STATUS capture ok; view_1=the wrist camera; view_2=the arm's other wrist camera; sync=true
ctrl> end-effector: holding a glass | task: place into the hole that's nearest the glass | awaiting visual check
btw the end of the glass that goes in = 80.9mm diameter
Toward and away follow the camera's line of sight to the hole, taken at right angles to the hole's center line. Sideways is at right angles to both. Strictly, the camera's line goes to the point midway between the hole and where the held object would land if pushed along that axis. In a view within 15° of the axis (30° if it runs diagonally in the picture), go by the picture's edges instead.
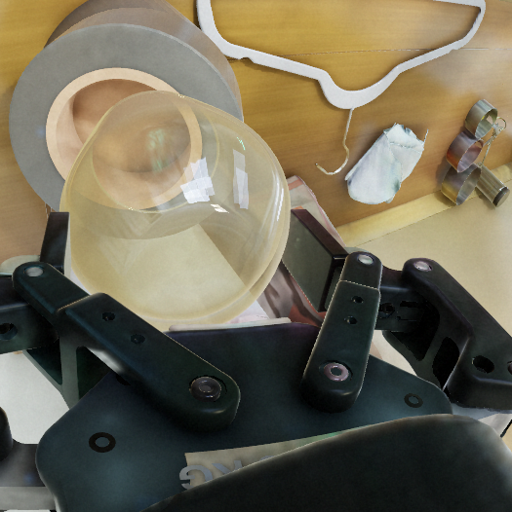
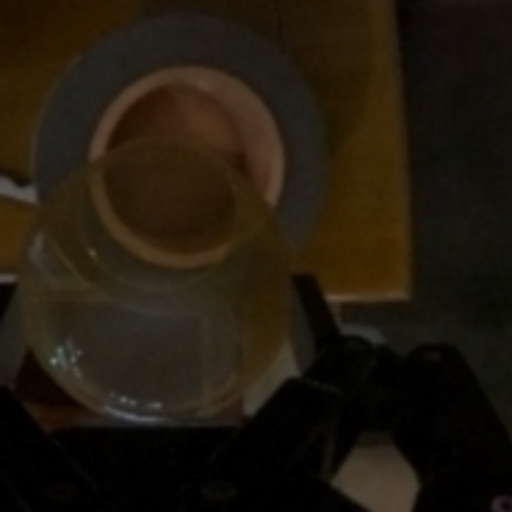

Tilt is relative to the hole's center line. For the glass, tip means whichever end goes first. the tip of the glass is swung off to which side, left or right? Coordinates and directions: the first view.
left
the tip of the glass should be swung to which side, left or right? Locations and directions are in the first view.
right
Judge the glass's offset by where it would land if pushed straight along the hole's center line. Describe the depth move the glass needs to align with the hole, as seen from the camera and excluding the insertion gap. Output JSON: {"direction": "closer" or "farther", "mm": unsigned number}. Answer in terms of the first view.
{"direction": "farther", "mm": 20}
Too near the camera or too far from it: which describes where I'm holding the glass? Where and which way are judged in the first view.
Too near the camera.
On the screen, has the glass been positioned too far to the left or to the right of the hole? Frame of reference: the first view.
It has been positioned too far to the right.
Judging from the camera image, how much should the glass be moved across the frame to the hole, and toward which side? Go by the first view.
20 mm toward the left
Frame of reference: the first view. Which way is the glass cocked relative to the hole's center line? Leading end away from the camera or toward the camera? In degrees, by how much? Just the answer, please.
away, 12 deg
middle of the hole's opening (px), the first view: x=121, y=144
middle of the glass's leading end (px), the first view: x=155, y=154
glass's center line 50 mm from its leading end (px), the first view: x=169, y=195
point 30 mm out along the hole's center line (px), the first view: x=111, y=168
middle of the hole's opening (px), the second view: x=190, y=168
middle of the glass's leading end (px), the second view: x=158, y=215
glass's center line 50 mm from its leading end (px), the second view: x=156, y=263
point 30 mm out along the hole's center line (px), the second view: x=208, y=175
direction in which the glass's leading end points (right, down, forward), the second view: [-0.01, -0.30, 0.95]
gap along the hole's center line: 35 mm
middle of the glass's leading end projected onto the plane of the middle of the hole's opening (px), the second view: x=142, y=203
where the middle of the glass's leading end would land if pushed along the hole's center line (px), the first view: x=162, y=126
